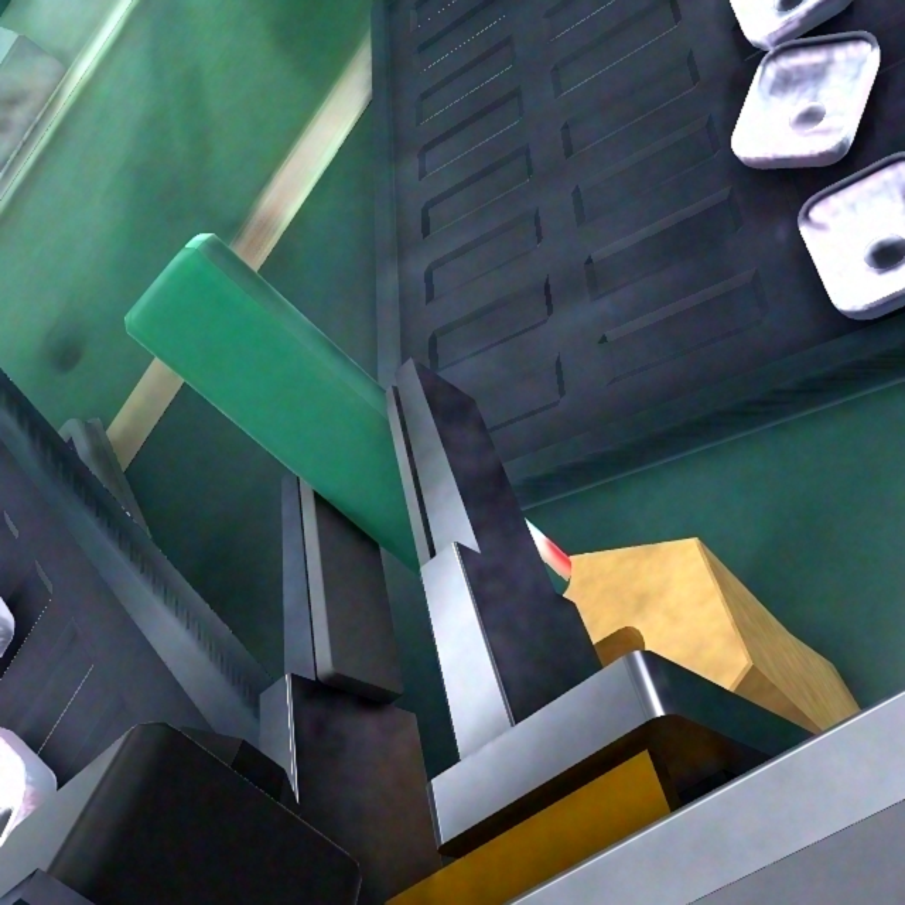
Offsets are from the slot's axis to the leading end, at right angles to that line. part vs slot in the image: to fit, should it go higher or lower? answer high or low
low

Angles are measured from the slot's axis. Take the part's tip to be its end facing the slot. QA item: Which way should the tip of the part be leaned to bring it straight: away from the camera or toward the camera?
The tip should be leaned 11° away from the camera.

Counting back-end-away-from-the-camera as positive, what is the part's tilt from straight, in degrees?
11 degrees

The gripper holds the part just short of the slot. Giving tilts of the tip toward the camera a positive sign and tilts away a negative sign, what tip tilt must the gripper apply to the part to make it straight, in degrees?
-11°
